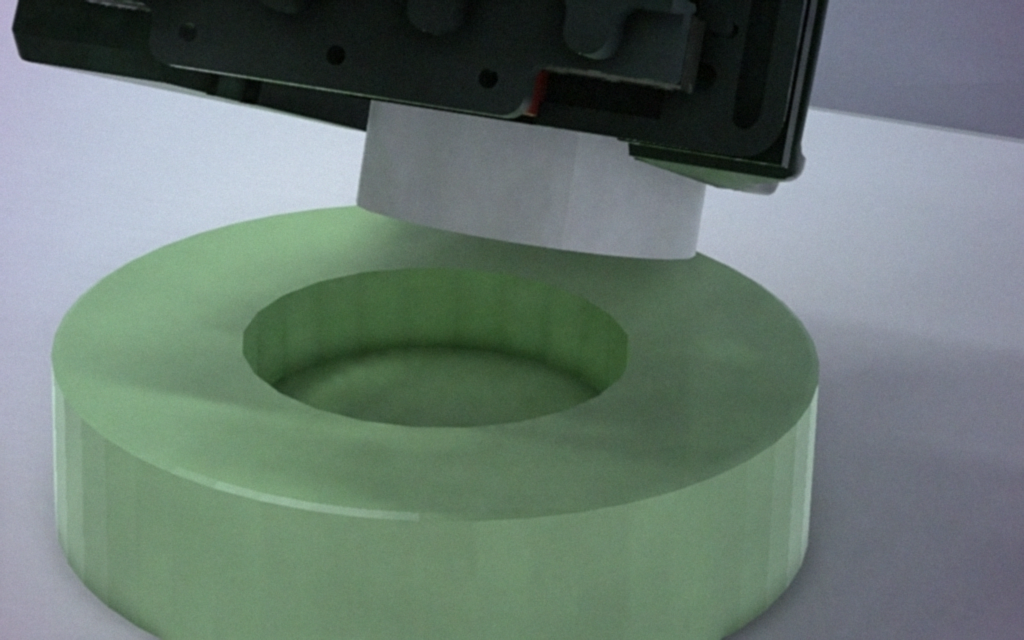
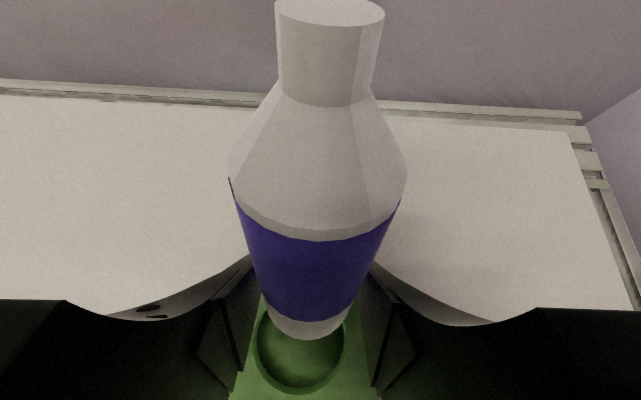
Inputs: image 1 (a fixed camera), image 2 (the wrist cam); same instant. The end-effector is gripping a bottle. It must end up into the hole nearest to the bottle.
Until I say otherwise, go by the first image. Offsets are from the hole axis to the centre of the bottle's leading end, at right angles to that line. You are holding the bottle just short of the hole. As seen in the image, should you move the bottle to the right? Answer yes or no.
No
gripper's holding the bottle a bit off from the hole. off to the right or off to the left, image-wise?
to the right
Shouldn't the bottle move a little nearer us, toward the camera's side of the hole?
Yes
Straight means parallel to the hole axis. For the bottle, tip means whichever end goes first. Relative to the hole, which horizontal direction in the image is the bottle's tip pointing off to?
Left
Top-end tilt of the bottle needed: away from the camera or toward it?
The top end needs tilting 17.3° toward the camera.
